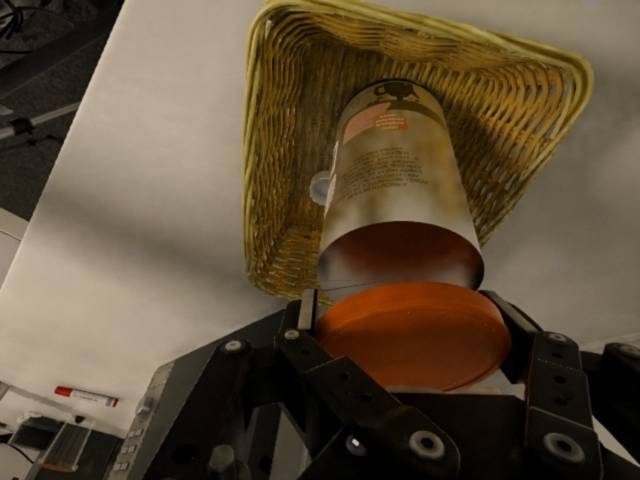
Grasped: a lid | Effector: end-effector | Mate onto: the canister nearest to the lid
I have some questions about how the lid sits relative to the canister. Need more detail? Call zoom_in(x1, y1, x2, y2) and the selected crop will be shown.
zoom_in(250, 90, 540, 380)
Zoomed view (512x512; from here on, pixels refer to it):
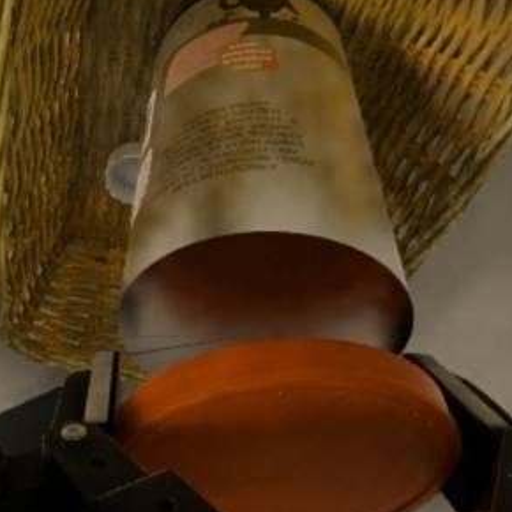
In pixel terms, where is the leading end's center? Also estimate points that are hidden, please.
[270, 441]
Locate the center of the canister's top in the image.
[258, 334]
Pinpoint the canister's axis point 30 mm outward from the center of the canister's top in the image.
[263, 444]
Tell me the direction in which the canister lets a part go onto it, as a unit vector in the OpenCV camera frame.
[0.11, -0.73, 0.67]
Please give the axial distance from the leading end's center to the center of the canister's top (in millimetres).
25.6
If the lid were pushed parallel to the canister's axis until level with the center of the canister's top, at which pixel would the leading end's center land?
[265, 350]
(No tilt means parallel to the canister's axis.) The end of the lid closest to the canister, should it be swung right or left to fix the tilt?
It should be swung right.
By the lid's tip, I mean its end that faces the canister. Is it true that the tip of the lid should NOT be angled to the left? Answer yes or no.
yes
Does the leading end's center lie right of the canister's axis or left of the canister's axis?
right
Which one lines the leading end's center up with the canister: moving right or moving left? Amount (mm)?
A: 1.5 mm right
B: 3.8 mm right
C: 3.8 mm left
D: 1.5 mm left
D
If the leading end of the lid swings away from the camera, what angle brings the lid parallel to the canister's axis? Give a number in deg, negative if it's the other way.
-2.6
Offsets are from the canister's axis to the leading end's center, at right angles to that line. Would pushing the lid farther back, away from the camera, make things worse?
Yes
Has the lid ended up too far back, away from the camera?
Yes
